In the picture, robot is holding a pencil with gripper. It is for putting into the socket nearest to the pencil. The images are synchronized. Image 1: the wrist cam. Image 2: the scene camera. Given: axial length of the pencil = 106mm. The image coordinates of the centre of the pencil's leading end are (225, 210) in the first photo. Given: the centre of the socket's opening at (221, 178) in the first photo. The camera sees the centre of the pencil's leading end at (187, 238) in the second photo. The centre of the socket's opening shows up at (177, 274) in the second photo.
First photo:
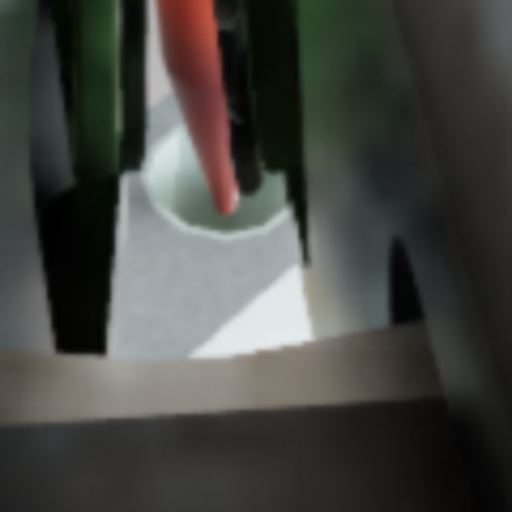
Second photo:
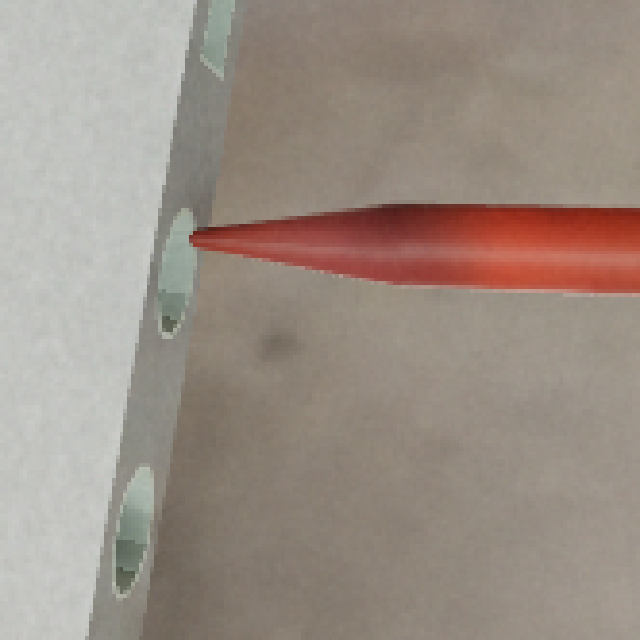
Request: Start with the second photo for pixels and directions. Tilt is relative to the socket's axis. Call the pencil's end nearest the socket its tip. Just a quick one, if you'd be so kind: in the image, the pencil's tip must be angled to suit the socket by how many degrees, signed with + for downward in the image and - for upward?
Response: -8°

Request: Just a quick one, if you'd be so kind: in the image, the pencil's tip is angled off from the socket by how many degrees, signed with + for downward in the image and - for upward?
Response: +8°

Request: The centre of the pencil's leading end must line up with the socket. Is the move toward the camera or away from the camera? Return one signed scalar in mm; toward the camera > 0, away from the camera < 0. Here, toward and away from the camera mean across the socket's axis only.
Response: -3

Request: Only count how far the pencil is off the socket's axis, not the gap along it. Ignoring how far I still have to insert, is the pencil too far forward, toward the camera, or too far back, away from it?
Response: It's too far forward.

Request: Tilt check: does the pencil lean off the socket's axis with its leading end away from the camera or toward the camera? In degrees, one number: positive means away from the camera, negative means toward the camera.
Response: -5
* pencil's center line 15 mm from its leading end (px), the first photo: (213, 75)
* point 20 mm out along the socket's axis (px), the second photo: (411, 314)
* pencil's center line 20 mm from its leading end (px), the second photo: (432, 246)
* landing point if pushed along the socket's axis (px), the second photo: (175, 236)
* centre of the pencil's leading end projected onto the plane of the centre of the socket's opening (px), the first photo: (224, 221)

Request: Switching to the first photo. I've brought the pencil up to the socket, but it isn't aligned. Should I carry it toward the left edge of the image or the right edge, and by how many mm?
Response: The left edge, 1 mm
